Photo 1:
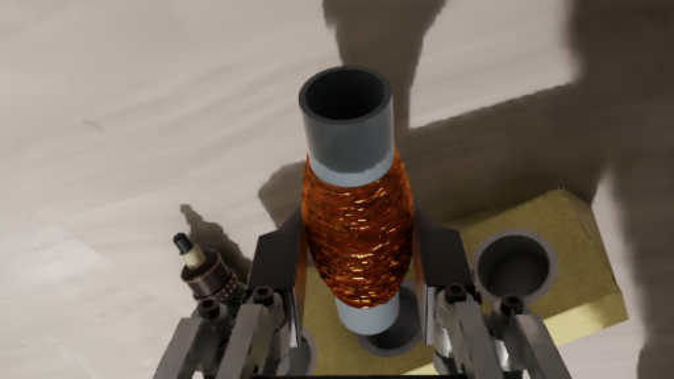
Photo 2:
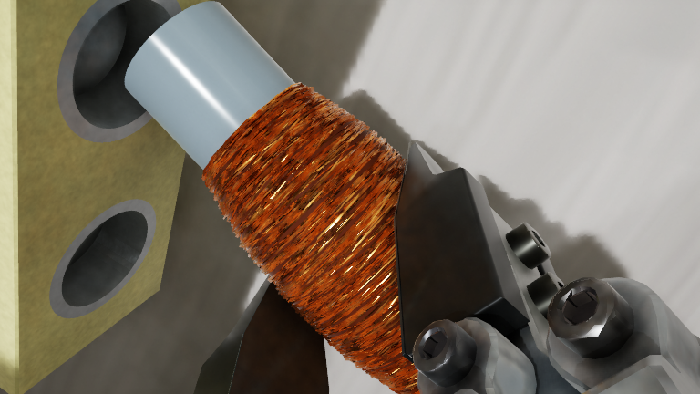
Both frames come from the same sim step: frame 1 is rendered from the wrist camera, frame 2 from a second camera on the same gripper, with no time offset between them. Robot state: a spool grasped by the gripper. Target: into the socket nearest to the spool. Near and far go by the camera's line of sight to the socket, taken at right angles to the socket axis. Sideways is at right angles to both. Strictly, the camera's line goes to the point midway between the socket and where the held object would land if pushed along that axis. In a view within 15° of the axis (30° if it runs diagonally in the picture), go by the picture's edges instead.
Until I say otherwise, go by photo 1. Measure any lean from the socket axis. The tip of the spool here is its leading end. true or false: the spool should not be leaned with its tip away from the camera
true
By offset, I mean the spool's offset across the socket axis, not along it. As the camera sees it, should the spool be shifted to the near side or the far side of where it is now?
the near side
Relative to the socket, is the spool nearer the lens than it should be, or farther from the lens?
Farther
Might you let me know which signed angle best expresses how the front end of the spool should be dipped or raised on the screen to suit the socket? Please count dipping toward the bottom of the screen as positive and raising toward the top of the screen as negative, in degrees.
-20°
